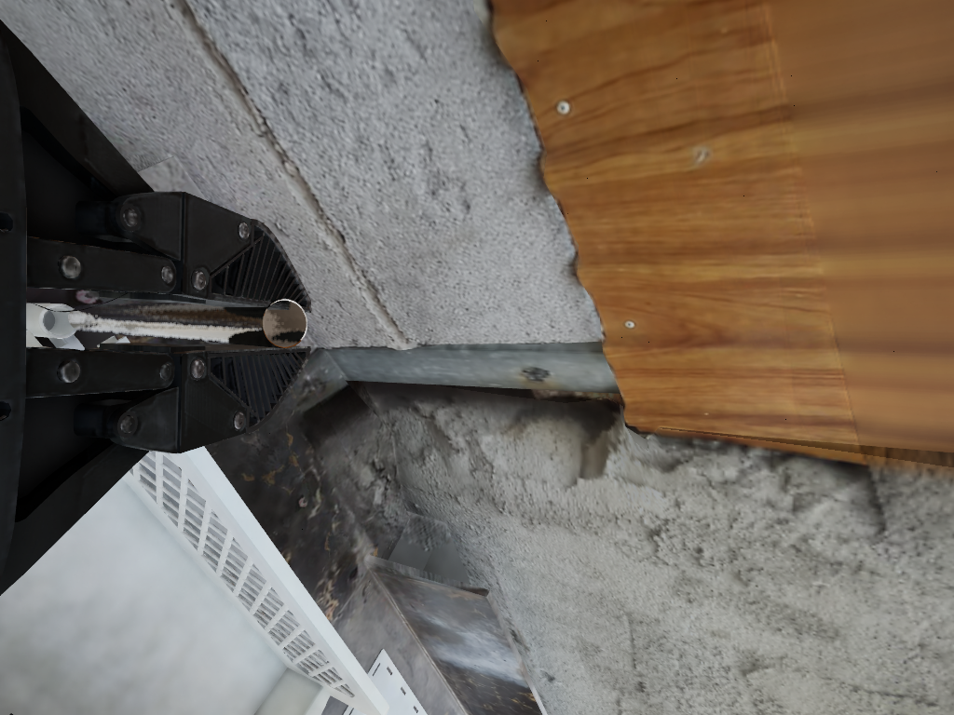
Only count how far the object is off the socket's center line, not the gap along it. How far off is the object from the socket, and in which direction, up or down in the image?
2.4 mm up

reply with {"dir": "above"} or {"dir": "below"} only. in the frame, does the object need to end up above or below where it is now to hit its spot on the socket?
{"dir": "below"}

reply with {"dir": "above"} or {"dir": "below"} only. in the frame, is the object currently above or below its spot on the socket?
{"dir": "above"}

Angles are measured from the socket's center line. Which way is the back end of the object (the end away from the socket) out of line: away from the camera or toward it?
Toward it

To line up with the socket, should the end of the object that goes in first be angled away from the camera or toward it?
toward

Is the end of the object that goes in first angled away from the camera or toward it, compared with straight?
away

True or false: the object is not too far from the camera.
False

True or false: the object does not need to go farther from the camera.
True
